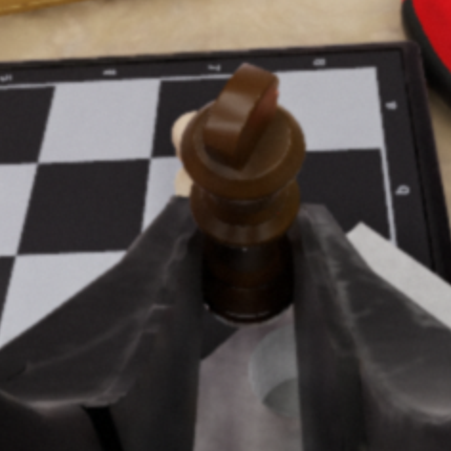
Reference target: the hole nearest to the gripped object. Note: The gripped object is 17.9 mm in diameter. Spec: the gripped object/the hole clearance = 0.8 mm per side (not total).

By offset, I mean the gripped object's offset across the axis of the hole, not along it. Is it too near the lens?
No
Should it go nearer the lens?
Yes
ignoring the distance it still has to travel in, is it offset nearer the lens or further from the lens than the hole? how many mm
further from the lens, 8.6 mm
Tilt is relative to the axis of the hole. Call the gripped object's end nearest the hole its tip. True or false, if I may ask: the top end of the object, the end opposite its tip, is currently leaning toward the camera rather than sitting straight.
True
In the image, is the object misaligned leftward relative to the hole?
Yes
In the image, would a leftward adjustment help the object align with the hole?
No
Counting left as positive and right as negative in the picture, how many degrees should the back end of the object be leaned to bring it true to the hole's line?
3°
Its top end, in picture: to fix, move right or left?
left
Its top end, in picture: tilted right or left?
right
